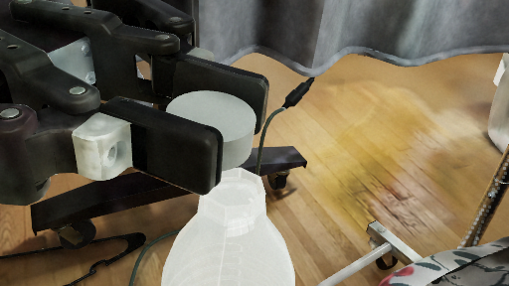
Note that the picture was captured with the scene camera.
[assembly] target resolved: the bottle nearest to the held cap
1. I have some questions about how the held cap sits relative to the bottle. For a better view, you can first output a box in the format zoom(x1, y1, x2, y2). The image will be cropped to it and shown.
zoom(80, 56, 310, 286)
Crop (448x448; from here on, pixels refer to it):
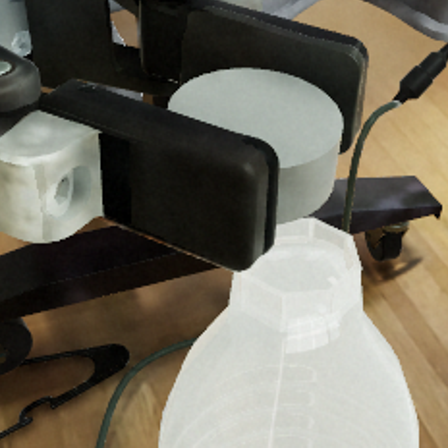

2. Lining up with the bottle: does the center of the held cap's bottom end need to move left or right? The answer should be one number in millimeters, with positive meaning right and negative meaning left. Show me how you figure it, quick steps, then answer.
Lower end at [251, 170], bottle at [298, 255]
Gap along the axis ≈ 20.4 mm
Pushed straight on, it lands at [251, 258]
Its miss has a component of 47.3 px left
Scale that way ≈ 5.23 px/mm
Offset = 47.3 / 5.23 = 9.0 mm
So: 9.0

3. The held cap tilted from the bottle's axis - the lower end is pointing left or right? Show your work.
Lower end at [251, 170]
10 mm back along its center line: [255, 124]
If it were straight, that would be at [251, 122]
The difference has a component of 4.0 px right
At about 5.9 px/mm, that's 4.0 / 5.9 = 0.7 mm
Its top leans asin(0.7 / 10) = 4° that way, so its lower end points left
So: Left

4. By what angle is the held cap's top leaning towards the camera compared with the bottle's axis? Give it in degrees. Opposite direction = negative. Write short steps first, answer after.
If it were straight, the held cap would be seen about 55° from end-on
It's seen about 52° from end-on
Its top leans 55 - 52 = 3° closer to the camera, so its lower end points farther from the camera
So: 3
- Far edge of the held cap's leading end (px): [254, 122]
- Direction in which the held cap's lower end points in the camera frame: [-0.13, 0.78, 0.61]
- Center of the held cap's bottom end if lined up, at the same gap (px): [302, 168]
